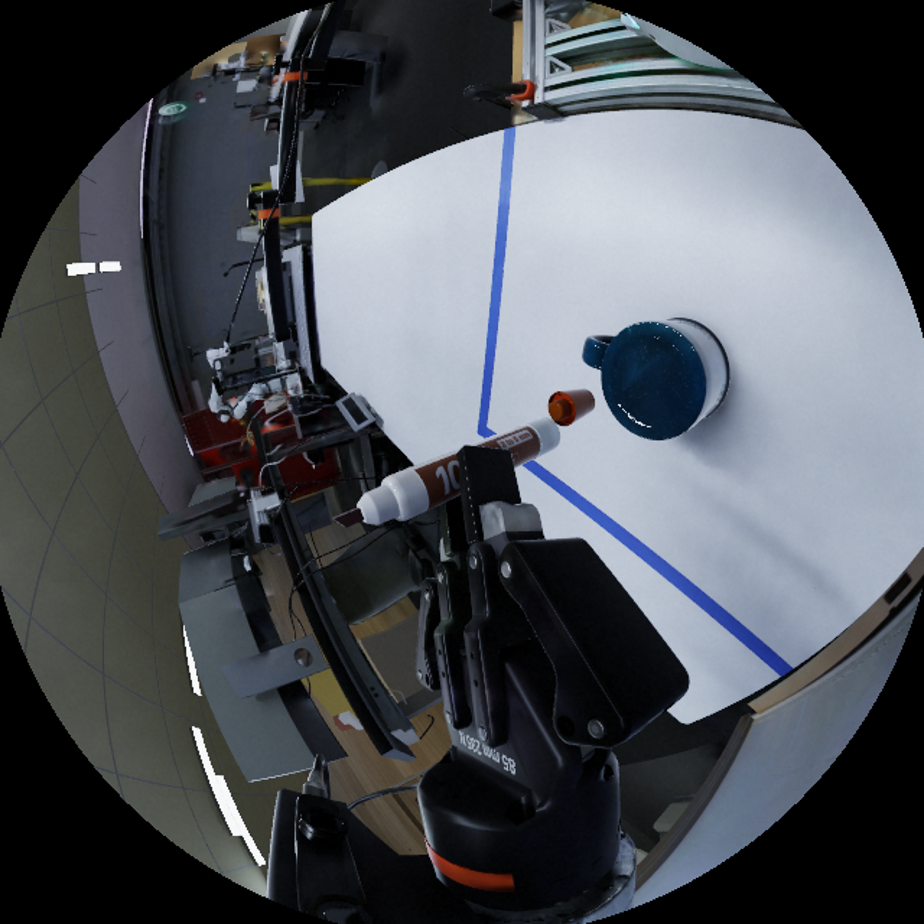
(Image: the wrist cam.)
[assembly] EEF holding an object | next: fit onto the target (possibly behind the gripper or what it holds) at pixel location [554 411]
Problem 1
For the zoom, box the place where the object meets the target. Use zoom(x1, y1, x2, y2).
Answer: zoom(420, 370, 570, 520)
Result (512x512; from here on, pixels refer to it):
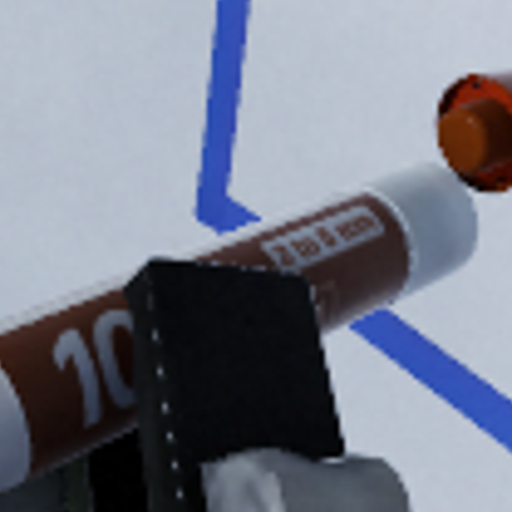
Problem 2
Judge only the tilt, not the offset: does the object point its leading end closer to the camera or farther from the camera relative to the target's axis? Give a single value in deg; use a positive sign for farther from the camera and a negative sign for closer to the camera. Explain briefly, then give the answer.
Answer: Leading end at [431, 218]
50 mm back along its center line: [193, 321]
If it were straight, that would be at [171, 322]
The difference has a component of 19.1 px closer to the camera
At about 4.17 px/mm, that's 19.1 / 4.17 = 4.6 mm
Its rear end leans asin(4.6 / 50) = 5° that way, so its leading end points farther from the camera
Answer: +5
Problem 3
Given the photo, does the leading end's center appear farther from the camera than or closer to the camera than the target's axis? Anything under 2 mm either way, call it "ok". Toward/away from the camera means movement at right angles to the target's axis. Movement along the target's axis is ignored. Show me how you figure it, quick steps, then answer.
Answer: Leading end at [431, 218], target at [459, 142]
Gap along the axis ≈ 3.4 mm
Pushed straight on, it lands at [444, 212]
Its miss has a component of 37.9 px farther from the camera
Scale that way ≈ 4.73 px/mm
Offset = 37.9 / 4.73 = 8.0 mm
Answer: farther
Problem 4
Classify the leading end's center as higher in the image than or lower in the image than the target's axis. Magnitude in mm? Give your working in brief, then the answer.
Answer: Leading end at [431, 218], target at [459, 142]
Gap along the axis ≈ 3.4 mm
Pushed straight on, it lands at [444, 212]
Its miss has a component of 60.6 px down in the image
Scale that way ≈ 6.56 px/mm
Offset = 60.6 / 6.56 = 9.2 mm
Answer: lower, 9.2 mm
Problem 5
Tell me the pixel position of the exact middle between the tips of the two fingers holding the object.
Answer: [178, 317]
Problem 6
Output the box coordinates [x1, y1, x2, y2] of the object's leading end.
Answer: [384, 160, 479, 274]
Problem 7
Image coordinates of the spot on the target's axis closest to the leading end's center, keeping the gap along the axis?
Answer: [444, 147]
